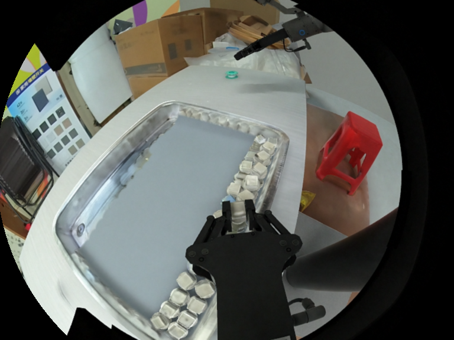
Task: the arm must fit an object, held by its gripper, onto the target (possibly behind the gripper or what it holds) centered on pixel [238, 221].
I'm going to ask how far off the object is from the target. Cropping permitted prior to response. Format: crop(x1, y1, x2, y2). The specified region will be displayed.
crop(180, 180, 280, 280)
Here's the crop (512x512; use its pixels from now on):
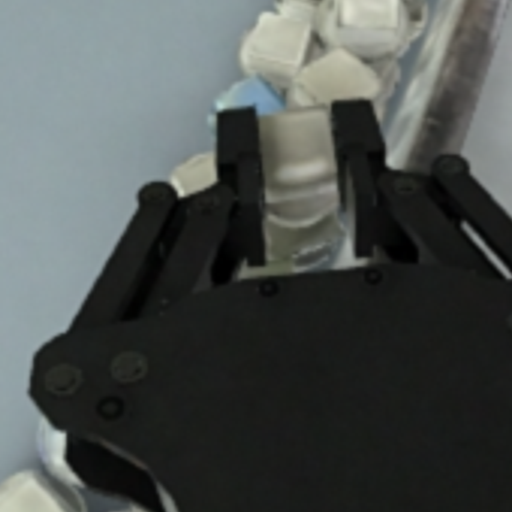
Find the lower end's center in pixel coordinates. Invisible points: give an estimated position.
(294, 191)
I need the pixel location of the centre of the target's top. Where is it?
(298, 214)
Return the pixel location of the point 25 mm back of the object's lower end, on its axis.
(296, 150)
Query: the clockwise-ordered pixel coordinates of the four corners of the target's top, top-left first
(249, 193), (319, 169), (348, 234), (276, 261)
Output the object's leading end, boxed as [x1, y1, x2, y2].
[254, 155, 333, 229]
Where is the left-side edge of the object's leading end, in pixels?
(254, 187)
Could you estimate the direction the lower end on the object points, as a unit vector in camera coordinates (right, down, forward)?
[0.04, 0.62, 0.78]
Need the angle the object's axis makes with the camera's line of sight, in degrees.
21 deg
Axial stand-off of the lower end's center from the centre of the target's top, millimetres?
Can't tell exactly at this size: probably 11 to 34 mm. A closer look would settle it.
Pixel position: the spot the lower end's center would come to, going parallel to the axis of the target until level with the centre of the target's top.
(290, 222)
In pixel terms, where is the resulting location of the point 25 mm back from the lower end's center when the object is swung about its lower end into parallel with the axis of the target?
(298, 152)
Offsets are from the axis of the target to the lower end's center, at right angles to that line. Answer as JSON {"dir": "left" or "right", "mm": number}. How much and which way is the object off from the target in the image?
{"dir": "left", "mm": 1.8}
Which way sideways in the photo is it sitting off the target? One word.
left
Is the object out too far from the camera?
No
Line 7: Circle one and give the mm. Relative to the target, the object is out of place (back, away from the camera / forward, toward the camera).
Forward, toward the camera, 2.4 mm
